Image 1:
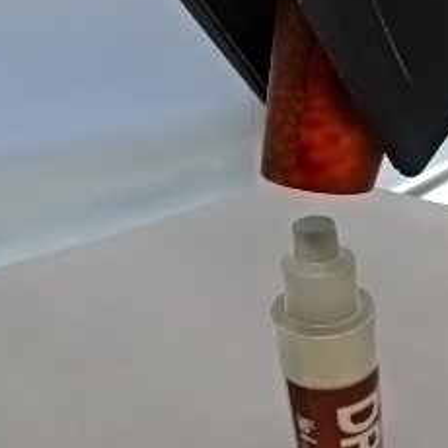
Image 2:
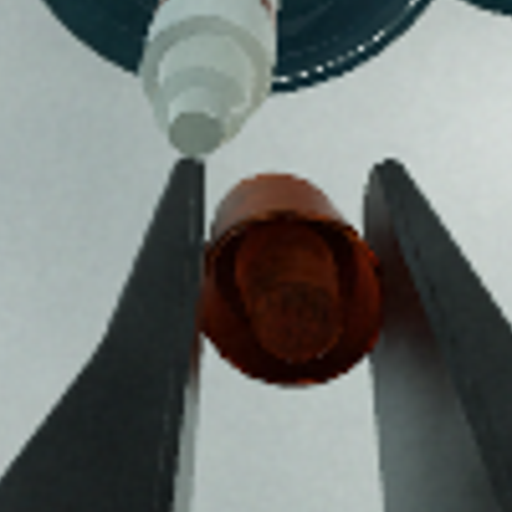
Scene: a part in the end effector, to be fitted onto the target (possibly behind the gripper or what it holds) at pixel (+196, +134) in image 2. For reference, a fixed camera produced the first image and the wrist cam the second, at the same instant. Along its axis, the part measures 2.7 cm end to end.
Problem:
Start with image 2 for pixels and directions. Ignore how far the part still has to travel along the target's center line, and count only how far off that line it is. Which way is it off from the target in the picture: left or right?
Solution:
Right

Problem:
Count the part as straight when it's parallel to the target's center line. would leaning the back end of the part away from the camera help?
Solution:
yes

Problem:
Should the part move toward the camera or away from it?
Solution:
toward
